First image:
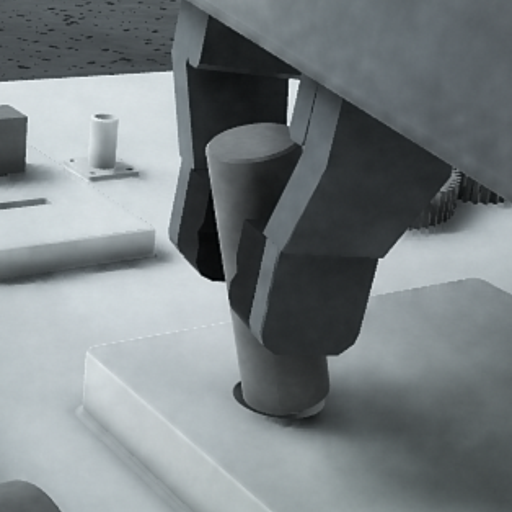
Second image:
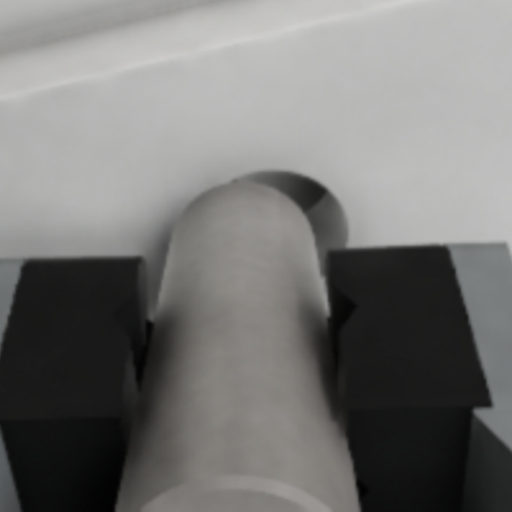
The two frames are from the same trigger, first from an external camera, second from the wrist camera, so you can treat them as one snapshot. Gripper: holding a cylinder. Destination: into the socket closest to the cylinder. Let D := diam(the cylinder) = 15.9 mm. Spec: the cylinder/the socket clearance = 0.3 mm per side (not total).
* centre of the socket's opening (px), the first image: [278, 395]
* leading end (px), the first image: [286, 391]
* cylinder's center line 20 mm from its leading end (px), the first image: [273, 295]
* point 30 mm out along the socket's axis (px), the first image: [298, 244]
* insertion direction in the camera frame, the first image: [-0.09, 0.92, 0.38]
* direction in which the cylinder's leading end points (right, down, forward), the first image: [0.15, 0.88, 0.46]
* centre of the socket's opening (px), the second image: [272, 234]
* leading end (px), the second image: [242, 249]
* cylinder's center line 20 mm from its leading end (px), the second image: [241, 343]
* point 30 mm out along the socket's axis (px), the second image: [285, 461]
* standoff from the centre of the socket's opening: 2.6 mm
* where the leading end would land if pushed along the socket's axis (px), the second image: [242, 234]
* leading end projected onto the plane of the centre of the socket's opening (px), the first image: [284, 404]
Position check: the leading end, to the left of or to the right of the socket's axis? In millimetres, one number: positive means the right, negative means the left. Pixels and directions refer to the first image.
1.3
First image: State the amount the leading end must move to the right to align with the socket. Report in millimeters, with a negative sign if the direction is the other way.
-1.3
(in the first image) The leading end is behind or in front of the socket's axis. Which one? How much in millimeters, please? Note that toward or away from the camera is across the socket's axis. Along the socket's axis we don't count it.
3.1 mm in front
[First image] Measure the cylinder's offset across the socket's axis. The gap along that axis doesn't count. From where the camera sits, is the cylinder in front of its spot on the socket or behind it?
in front
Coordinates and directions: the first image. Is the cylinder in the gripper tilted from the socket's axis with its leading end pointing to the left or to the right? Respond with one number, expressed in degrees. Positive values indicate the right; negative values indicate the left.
13
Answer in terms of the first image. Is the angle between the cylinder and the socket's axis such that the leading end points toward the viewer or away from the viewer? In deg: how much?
7 deg away
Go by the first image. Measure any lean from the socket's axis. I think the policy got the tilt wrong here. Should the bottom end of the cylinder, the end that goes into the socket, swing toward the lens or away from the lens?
toward
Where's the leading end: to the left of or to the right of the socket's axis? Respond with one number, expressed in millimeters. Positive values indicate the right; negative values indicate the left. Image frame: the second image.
-3.4
